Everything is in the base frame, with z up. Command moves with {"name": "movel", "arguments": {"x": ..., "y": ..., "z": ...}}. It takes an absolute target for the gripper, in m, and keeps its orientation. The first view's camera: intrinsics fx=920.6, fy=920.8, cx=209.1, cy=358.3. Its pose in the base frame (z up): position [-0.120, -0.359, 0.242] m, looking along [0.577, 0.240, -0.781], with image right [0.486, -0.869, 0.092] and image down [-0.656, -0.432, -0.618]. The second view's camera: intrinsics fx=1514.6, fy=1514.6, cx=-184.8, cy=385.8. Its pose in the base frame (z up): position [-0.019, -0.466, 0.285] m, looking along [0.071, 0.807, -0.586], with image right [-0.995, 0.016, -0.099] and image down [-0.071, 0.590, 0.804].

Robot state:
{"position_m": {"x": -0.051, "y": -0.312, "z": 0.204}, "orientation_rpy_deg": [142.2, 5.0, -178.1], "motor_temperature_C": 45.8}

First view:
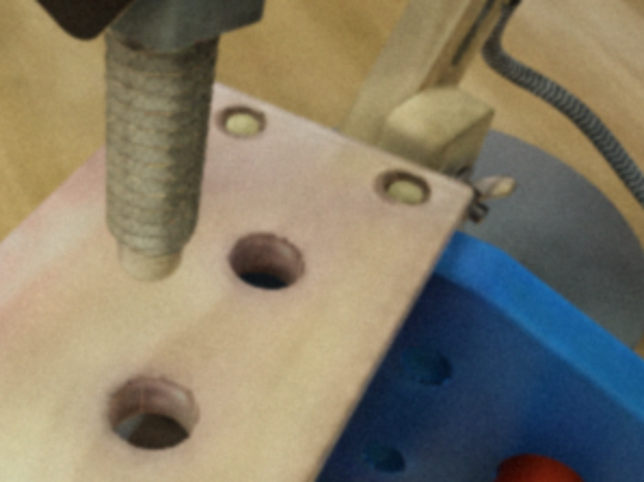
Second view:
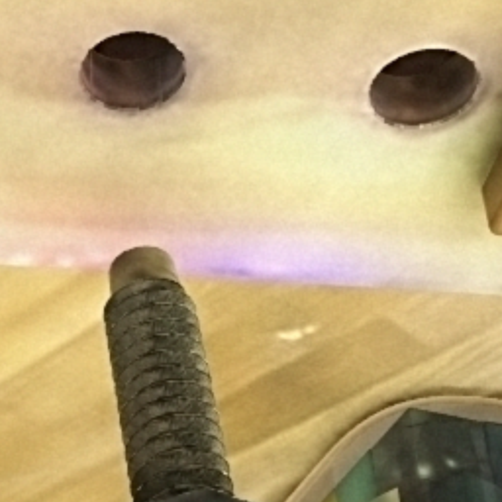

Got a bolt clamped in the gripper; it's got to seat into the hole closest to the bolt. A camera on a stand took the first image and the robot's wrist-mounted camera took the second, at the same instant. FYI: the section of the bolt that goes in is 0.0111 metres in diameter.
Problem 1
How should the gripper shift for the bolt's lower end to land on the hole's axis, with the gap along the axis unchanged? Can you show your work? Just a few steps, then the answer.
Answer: Now at {"x": -0.051, "y": -0.312, "z": 0.204}
Move by {"x": 0.001, "y": -0.002, "z": 0.000}
x: -0.051 + 0.001 = -0.050
y: -0.312 - 0.002 = -0.314
z: 0.204 + 0.000 = 0.204
Answer: {"name": "movel", "arguments": {"x": -0.050, "y": -0.314, "z": 0.204}}
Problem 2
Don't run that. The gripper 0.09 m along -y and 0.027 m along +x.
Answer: {"name": "movel", "arguments": {"x": -0.024, "y": -0.402, "z": 0.204}}
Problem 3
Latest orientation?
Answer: [142.2, 5.0, -178.1]
